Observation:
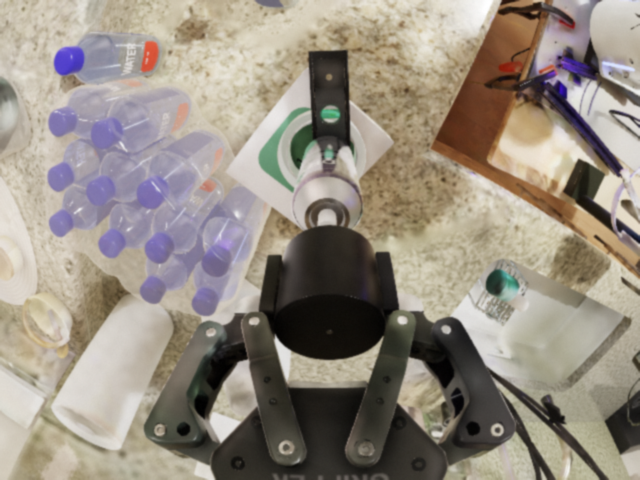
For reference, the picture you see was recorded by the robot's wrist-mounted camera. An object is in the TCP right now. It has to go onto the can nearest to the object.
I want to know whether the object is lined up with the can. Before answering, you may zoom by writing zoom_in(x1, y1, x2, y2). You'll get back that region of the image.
zoom_in(250, 180, 420, 350)
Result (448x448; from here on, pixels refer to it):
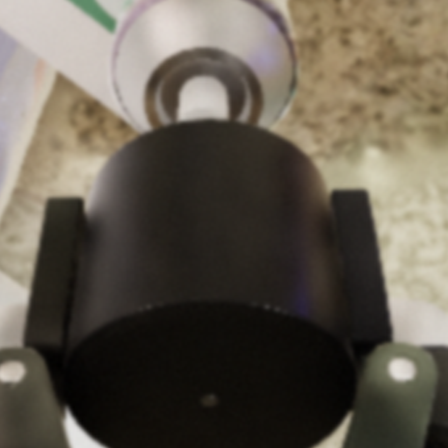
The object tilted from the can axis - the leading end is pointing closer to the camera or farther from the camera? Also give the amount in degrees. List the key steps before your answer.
Leading end at (209, 217)
30 mm back along its center line: (209, 325)
If it were straight, that would be at (208, 308)
The difference has a component of 17.7 px farther from the camera
At about 4.11 px/mm, that's 17.7 / 4.11 = 4.3 mm
Its back end leans asin(4.3 / 30) = 8° that way, so its leading end points closer to the camera
Answer: closer, 8°
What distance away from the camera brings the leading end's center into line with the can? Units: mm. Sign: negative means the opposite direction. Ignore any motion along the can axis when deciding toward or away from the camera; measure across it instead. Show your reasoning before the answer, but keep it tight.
Leading end at (209, 217), can at (202, 128)
Gap along the axis ≈ 28.1 mm
Pushed straight on, it lands at (209, 151)
Its miss has a component of 22.5 px farther from the camera
Scale that way ≈ 3.7 px/mm
Offset = 22.5 / 3.7 = 6.1 mm
Answer: -6.1
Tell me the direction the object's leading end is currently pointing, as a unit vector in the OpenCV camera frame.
[0.02, -0.62, 0.79]
